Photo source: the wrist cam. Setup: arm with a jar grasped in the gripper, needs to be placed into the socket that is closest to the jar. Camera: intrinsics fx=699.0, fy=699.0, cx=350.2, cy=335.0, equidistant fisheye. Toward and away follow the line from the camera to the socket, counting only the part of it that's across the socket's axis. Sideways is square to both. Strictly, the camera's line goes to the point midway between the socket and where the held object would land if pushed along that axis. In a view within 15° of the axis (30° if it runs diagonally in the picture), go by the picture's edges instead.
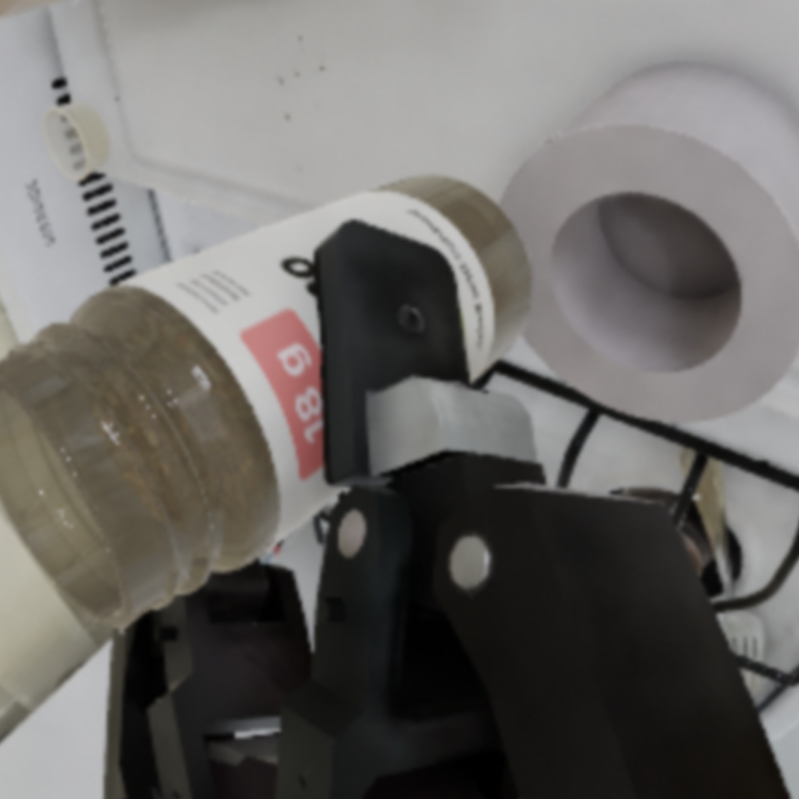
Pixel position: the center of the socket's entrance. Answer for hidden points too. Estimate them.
(642, 288)

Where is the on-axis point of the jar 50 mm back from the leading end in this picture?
(295, 357)

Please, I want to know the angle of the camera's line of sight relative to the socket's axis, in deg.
35 degrees

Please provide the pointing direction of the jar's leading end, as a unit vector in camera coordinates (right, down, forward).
[0.61, -0.36, 0.70]

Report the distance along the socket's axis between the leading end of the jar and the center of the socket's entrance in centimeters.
2.6 cm

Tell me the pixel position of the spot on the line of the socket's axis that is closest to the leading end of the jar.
(605, 350)

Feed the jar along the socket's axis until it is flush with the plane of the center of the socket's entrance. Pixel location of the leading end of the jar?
(498, 222)

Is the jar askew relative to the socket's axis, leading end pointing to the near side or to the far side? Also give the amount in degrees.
Far side, 10 degrees

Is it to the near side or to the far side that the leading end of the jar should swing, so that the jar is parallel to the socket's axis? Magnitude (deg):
Near side, 10 degrees
